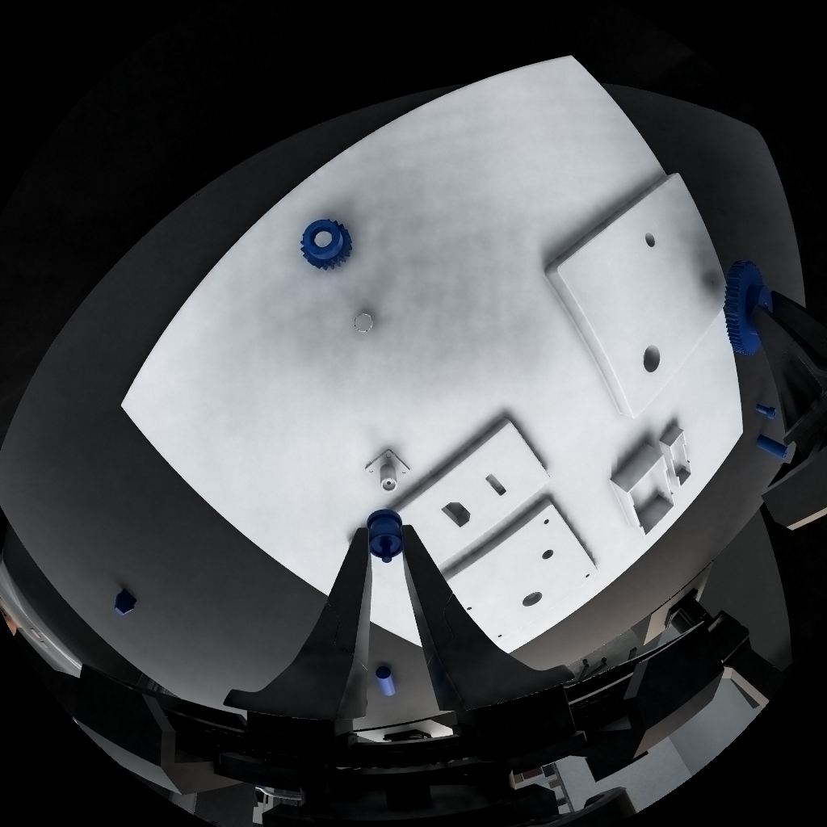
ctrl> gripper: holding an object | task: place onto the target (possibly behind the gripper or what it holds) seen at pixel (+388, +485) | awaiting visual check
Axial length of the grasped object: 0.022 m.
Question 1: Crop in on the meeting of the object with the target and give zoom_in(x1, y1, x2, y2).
zoom_in(310, 450, 430, 570)
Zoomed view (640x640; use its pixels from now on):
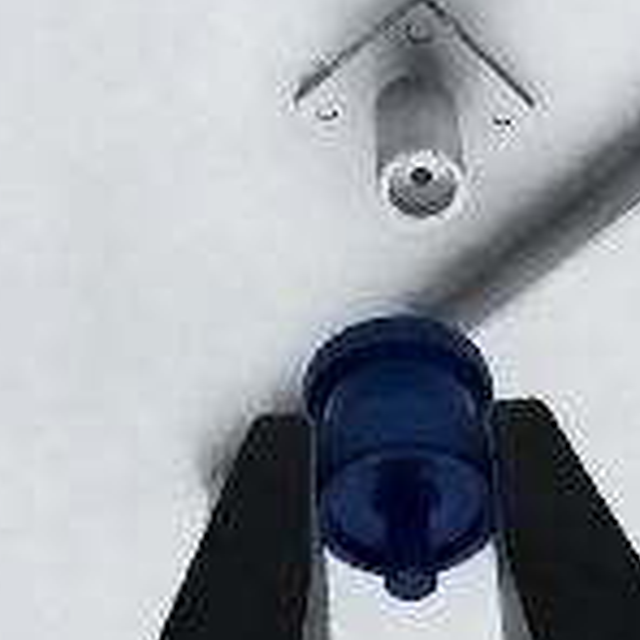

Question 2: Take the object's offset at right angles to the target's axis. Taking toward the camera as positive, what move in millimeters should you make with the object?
1.9 mm

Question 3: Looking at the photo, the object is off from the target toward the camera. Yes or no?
No

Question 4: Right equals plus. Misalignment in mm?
-3.2 mm

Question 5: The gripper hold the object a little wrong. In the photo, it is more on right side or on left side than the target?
Left side

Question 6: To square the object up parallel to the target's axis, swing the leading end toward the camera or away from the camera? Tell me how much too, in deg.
Away, 1 degree
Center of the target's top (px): x=421, y=188
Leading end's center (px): x=397, y=386
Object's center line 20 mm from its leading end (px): x=410, y=564
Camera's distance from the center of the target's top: 15.4 cm
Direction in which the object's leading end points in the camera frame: [-0.12, -0.32, 0.94]
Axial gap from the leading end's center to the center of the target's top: 27.5 mm
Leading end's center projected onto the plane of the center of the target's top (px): x=387, y=207
